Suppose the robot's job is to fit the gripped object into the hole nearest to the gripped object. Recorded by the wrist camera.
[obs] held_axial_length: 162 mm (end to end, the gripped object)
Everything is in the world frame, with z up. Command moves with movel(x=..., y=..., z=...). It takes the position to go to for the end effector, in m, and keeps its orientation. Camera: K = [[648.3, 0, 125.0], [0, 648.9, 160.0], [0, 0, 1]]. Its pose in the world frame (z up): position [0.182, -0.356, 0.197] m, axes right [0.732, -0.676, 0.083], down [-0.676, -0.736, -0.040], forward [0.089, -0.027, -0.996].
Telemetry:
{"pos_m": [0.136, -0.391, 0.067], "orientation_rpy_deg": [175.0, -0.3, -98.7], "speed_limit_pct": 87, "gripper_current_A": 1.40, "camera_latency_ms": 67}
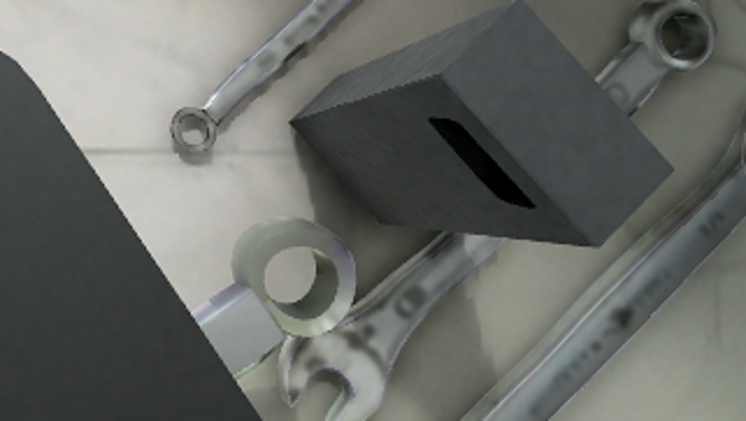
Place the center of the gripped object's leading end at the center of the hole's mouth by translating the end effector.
movel(x=0.168, y=-0.398, z=0.069)
